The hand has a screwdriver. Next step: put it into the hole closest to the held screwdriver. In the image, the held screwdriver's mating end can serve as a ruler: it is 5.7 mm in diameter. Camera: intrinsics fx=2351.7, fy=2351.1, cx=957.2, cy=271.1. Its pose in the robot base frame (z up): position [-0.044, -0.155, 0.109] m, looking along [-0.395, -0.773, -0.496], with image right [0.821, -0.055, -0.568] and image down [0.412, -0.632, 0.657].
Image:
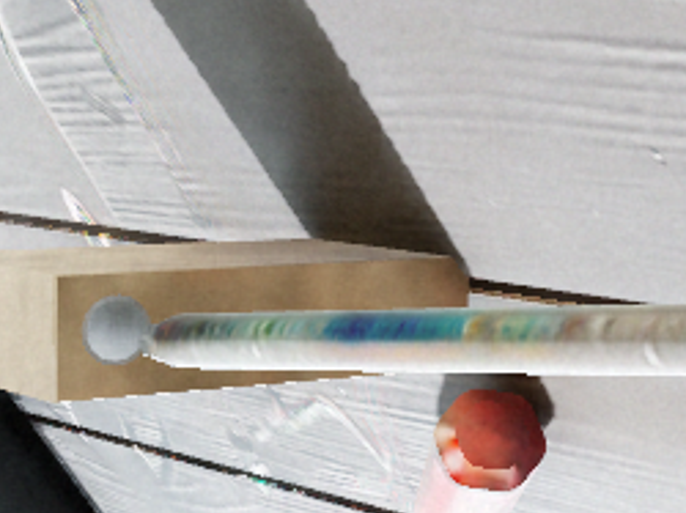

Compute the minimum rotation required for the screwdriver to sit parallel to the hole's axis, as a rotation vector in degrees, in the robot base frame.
[1, -2, -5]
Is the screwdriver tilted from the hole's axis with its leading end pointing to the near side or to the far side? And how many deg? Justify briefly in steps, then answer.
If it were straight, the screwdriver would be seen about 27° from end-on
It's seen about 24° from end-on
Its rear end leans 27 - 24 = 3° to the near side, so its leading end points to the far side
Final answer: far side, 3°
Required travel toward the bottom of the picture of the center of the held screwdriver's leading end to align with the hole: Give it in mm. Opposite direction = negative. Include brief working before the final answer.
Leading end at (140, 340), hole at (116, 330)
Gap along the axis ≈ 3.0 mm
Pushed straight in, it lands at (128, 337)
Its miss has a component of 5.0 px toward the bottom of the picture
Scale that way ≈ 9.19 px/mm
Offset = 5.0 / 9.19 = 0.5 mm
Final answer: -0.5
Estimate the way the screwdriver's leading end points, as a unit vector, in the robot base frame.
[-0.84, -0.54, 0.05]
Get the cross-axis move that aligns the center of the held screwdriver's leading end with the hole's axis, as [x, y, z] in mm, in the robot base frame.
[-0.7, 1.4, 0.5]
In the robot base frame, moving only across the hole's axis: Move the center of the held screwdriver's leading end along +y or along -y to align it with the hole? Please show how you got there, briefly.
Move toward the bottom of the picture ≈ -0.5 mm, along [0.27, -0.53, 0.81]
Move to the far side ≈ -1.5 mm, along [0.37, -0.72, -0.59]
y: -0.5 × -0.53 + -1.5 × -0.72 = 1.3 mm
Final answer: +y
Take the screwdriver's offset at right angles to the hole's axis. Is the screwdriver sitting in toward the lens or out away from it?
out
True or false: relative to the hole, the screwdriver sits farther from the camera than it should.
True
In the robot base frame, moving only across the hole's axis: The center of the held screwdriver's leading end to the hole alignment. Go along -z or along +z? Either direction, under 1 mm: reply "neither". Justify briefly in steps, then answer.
Move toward the bottom of the picture ≈ -0.5 mm, along [0.27, -0.53, 0.81]
Move to the far side ≈ -1.5 mm, along [0.37, -0.72, -0.59]
z: -0.5 × 0.81 + -1.5 × -0.59 = 0.5 mm
Final answer: neither
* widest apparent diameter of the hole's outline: 62 px
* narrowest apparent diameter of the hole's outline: 57 px
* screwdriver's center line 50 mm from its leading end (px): (374, 340)
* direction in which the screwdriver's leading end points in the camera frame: [-0.69, 0.02, 0.73]
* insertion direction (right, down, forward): [-0.71, -0.08, 0.70]
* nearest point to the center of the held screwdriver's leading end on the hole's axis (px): (129, 333)
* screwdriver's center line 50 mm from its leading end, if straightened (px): (386, 394)
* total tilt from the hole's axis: 6°
